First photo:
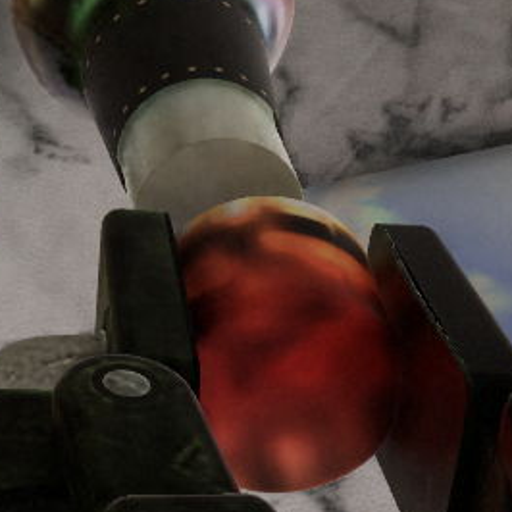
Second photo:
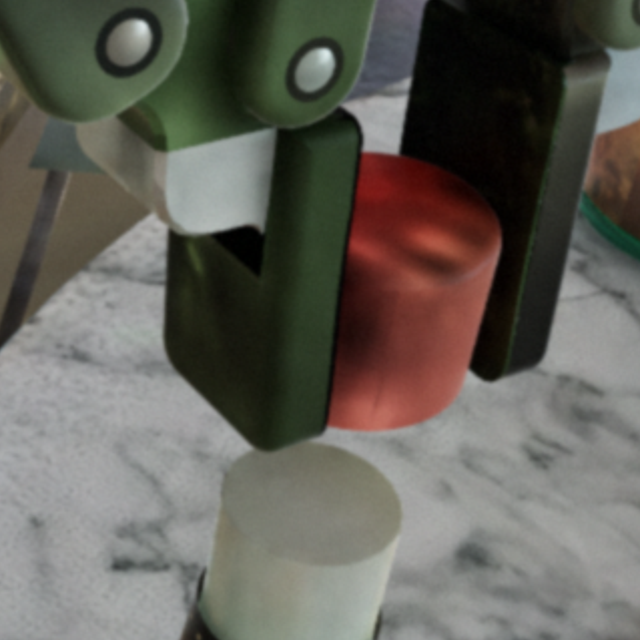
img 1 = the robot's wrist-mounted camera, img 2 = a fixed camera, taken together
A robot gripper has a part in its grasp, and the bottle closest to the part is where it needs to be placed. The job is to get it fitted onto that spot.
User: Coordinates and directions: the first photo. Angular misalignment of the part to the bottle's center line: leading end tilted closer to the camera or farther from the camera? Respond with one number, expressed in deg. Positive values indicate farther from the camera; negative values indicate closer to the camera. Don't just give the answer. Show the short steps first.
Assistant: If it were straight, the part would be seen about 33° from end-on
It's seen about 31° from end-on
Its rear end leans 33 - 31 = 2° closer to the camera, so its leading end points farther from the camera
So: 2
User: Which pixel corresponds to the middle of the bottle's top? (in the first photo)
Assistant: [219, 214]
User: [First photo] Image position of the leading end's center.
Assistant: [259, 294]
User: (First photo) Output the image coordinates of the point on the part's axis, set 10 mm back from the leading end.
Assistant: [272, 341]
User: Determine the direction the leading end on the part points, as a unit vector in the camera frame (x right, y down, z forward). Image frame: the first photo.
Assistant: [0.04, -0.41, 0.91]
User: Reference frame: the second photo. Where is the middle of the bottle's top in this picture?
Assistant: [312, 500]
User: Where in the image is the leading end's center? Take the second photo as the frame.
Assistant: [350, 357]
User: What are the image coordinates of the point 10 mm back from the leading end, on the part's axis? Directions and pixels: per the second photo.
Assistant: [363, 282]
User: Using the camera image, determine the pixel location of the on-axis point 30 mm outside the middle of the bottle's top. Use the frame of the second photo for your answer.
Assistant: [360, 289]
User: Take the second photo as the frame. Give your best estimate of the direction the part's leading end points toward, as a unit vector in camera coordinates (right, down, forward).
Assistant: [-0.08, 0.77, 0.64]
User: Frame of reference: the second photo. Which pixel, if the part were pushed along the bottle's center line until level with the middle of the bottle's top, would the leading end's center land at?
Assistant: [319, 492]
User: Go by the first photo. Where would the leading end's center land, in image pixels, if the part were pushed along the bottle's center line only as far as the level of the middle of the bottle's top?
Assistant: [231, 210]
